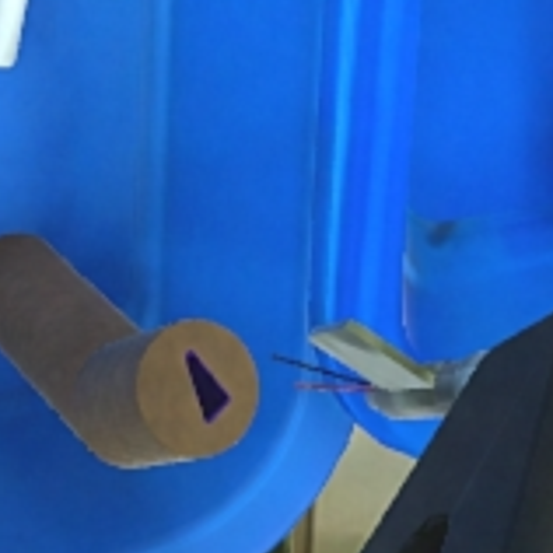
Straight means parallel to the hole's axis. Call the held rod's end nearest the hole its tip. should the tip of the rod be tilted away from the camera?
no
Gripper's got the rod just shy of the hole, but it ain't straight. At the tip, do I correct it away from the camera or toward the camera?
Toward
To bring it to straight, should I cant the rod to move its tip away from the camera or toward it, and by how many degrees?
Tip toward the camera, 12.8°
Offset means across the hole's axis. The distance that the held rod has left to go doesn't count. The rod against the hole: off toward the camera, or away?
toward the camera
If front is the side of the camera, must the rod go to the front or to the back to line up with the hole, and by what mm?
To the back, 3 mm.
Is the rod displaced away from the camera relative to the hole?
No
